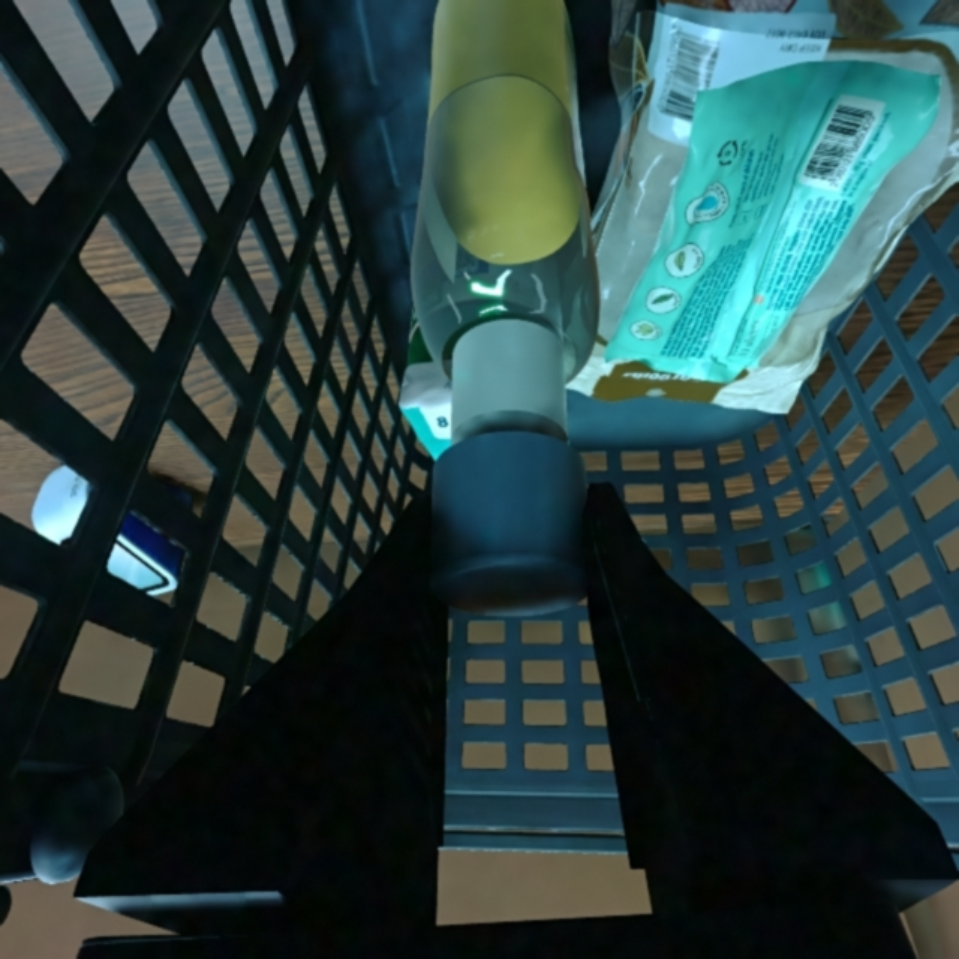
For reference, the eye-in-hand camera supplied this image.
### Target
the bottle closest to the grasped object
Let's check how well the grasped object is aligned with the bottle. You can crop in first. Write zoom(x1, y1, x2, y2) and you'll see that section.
zoom(340, 330, 700, 690)
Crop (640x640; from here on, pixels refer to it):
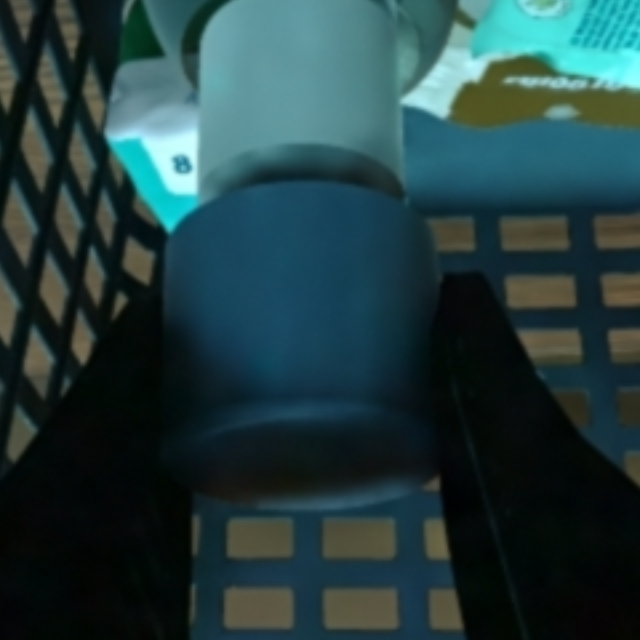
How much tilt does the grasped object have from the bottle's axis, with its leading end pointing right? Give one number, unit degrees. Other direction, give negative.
-1
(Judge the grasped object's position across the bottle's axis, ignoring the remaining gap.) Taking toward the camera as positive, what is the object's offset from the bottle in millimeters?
3.2 mm
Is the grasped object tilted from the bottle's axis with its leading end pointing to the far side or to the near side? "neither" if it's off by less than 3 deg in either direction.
neither
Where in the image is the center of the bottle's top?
(300, 210)
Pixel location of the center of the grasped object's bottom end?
(300, 257)
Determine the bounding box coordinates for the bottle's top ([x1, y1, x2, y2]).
[195, 149, 406, 260]
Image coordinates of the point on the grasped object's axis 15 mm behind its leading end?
(303, 373)
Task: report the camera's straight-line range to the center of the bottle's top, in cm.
13.2 cm
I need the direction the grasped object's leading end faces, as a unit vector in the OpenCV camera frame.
[0.00, -0.87, 0.50]
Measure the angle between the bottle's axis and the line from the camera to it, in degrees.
58 deg
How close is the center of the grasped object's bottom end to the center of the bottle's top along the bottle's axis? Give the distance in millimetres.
8.6 mm
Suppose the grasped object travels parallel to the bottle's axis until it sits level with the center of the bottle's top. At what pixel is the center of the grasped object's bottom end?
(299, 196)
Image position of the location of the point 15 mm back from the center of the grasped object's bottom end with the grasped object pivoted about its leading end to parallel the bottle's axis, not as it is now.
(300, 374)
